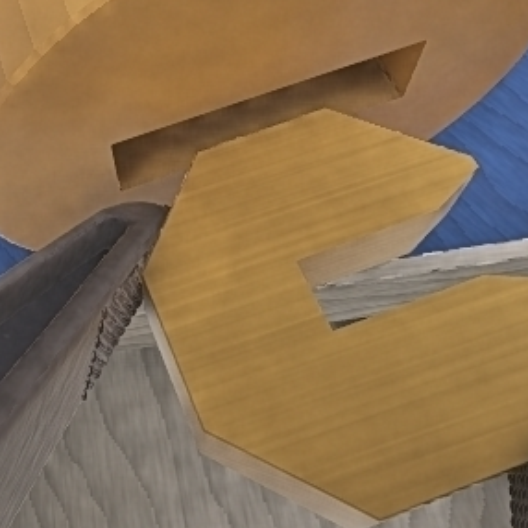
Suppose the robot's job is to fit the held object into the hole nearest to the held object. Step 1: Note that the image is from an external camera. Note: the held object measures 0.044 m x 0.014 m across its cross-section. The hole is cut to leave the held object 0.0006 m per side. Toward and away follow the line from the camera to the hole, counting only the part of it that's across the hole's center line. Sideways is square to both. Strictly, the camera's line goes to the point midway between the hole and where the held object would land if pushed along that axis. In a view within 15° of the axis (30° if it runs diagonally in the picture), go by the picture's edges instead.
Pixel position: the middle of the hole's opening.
(266, 119)

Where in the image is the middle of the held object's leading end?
(256, 153)

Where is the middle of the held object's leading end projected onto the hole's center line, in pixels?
(279, 144)

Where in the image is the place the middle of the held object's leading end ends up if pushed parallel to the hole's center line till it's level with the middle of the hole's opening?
(243, 128)

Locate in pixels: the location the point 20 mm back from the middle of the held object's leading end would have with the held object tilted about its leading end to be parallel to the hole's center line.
(324, 289)

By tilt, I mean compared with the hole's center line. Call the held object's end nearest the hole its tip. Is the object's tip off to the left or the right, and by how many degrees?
The left, 1.9°

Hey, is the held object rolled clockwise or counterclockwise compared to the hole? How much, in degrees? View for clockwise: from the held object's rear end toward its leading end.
1.9 deg clockwise

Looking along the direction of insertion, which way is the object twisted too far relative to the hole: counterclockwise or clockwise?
clockwise

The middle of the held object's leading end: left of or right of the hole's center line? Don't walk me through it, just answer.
left
